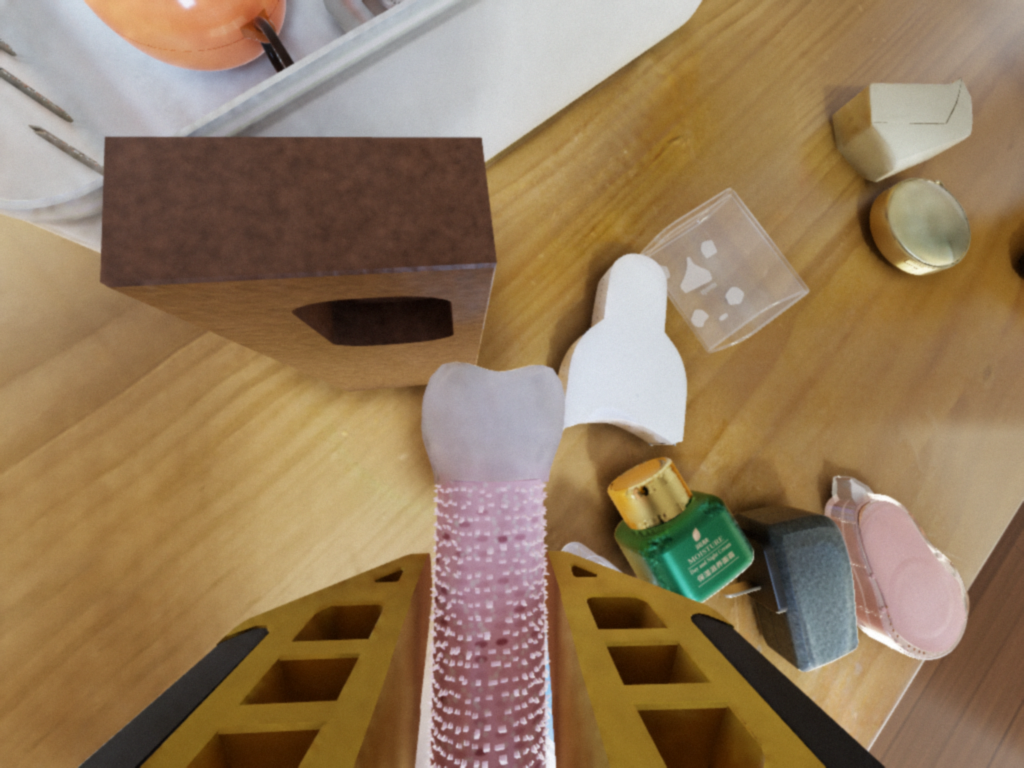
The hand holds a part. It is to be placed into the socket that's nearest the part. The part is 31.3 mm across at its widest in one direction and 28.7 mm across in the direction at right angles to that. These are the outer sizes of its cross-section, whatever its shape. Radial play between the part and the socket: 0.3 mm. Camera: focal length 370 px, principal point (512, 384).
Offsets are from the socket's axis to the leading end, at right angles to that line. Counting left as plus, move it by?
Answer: 21.8 mm
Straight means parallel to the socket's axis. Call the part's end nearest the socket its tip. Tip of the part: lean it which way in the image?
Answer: Left
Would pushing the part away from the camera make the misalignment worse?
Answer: Yes
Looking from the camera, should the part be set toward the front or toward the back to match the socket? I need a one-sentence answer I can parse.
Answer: It should be set toward the front.
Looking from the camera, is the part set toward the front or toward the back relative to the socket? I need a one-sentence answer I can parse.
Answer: It is set toward the back.
